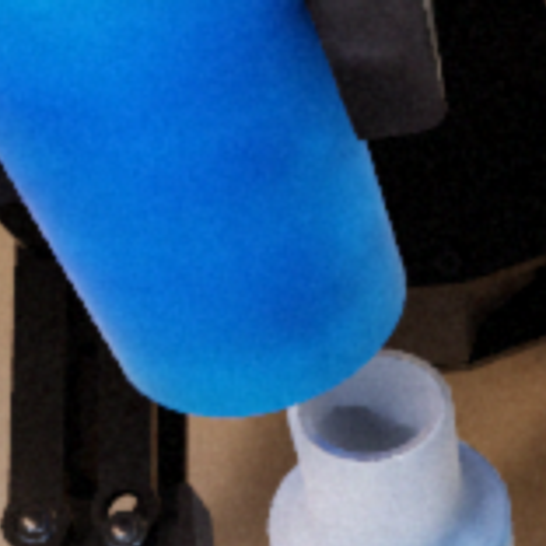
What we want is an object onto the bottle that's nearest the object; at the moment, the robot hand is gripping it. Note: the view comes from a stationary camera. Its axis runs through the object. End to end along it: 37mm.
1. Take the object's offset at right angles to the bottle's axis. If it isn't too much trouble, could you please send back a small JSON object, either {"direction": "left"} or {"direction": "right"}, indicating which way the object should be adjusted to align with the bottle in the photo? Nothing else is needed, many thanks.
{"direction": "right"}
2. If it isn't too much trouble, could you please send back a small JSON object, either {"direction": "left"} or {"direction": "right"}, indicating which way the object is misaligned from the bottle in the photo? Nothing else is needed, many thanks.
{"direction": "left"}
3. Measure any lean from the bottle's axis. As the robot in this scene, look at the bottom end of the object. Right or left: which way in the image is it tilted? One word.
right
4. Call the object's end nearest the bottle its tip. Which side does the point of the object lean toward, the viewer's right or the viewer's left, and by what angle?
The viewer's right, 7°
